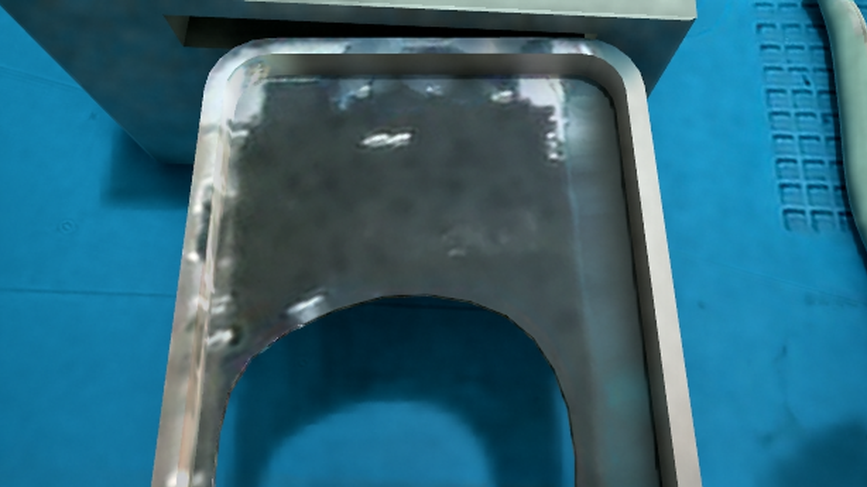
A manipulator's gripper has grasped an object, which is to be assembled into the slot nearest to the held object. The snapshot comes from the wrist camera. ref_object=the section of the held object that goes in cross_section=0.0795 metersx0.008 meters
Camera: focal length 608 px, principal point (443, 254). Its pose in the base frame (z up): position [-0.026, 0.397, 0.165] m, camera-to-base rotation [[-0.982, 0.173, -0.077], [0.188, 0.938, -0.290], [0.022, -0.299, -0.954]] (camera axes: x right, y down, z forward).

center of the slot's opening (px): (382, 40)
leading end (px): (426, 51)
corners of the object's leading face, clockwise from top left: (242, 37), (607, 37), (596, 63), (254, 64)
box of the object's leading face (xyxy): [242, 37, 607, 64]
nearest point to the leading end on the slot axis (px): (381, 49)
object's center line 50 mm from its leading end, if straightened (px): (410, 305)
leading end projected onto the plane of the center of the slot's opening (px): (426, 42)

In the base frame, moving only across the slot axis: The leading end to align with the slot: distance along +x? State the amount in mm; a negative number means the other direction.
8.4

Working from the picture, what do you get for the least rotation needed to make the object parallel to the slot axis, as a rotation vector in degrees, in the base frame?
[-2, 0, -3]

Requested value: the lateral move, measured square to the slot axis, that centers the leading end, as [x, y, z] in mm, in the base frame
[8.4, -2.0, -0.1]

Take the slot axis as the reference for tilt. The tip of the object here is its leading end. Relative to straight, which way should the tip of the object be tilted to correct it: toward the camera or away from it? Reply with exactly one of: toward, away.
toward

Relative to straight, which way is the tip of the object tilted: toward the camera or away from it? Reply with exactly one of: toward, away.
away

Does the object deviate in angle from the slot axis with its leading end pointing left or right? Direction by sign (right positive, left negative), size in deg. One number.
-3

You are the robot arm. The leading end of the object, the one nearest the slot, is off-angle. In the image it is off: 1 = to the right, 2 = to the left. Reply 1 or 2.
2

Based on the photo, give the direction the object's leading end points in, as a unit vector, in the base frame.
[-0.17, -0.98, -0.03]
